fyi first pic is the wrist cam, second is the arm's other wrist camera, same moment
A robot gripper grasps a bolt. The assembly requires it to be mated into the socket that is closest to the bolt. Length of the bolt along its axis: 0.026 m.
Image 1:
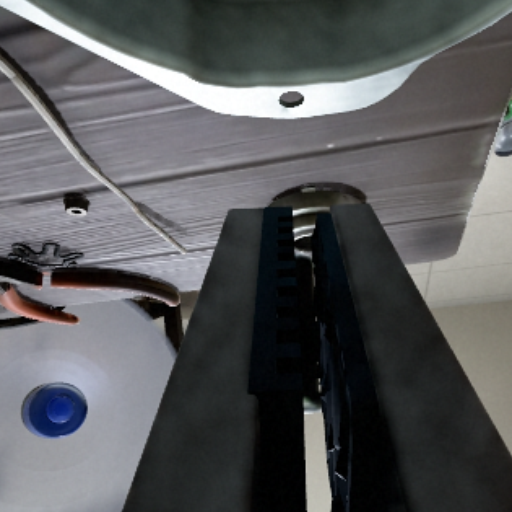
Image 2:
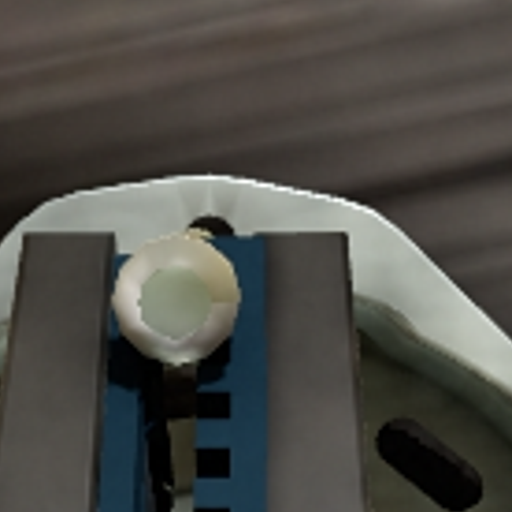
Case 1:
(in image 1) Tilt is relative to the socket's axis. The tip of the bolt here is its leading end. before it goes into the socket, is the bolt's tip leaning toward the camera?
no
